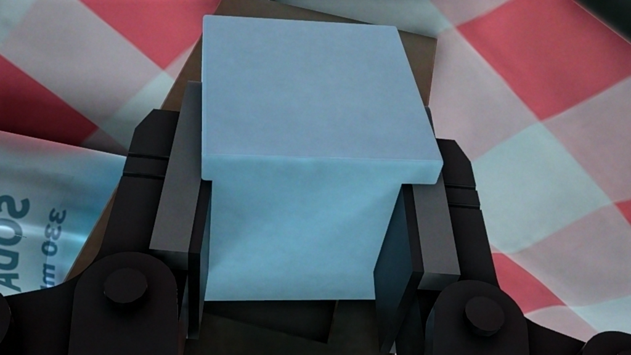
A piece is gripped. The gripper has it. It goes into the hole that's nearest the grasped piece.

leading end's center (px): (289, 224)
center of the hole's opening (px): (251, 231)
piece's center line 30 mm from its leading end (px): (309, 106)
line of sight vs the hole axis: 38°
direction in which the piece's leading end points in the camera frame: [-0.14, 0.70, 0.70]
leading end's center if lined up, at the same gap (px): (251, 225)
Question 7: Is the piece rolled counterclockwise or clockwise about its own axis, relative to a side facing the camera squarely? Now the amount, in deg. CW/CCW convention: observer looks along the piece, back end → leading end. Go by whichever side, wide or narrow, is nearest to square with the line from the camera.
counterclockwise, 12°
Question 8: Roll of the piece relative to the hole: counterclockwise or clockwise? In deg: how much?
counterclockwise, 18°
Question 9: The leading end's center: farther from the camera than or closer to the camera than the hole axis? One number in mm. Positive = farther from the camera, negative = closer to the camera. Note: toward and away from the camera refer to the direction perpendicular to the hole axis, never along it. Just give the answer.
1.4
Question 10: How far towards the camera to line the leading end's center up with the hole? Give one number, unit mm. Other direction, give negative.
1.4
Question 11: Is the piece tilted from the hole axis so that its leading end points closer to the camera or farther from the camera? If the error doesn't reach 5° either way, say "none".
none
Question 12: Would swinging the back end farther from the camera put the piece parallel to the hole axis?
no
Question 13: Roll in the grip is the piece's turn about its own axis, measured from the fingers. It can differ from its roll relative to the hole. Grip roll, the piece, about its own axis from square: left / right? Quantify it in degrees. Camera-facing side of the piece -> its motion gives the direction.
right, 6°
